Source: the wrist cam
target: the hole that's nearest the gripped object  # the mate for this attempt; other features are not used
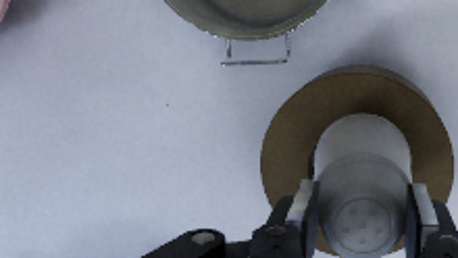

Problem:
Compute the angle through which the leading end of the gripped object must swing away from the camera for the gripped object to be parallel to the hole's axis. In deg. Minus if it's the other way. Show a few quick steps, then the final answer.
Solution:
If it were straight, the gripped object would be seen about 17° from end-on
It's seen about 18° from end-on
Its back end leans 18 - 17 = 1° away from the camera, so its leading end points towards the camera
So: 1

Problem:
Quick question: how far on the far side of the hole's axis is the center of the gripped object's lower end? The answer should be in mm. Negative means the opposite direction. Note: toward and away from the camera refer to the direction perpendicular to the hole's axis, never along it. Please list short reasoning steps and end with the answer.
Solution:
Leading end at (362, 159), hole at (356, 169)
Gap along the axis ≈ 9.5 mm
Pushed straight in, it lands at (363, 153)
Its miss has a component of 17.1 px towards the camera
Scale that way ≈ 1.94 px/mm
Offset = 17.1 / 1.94 = 8.8 mm
So: -8.8

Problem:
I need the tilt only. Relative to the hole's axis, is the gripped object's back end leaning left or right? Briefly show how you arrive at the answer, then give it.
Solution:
Leading end at (362, 159)
50 mm back along its center line: (362, 201)
If it were straight, that would be at (356, 198)
The difference has a component of 7.4 px right
At about 2.71 px/mm, that's 7.4 / 2.71 = 2.7 mm
Its back end leans asin(2.7 / 50) = 3° that way, so its leading end points left
So: right

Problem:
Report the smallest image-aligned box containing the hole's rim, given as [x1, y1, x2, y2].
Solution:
[307, 121, 405, 215]

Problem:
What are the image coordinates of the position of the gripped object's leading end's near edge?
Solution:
(370, 113)
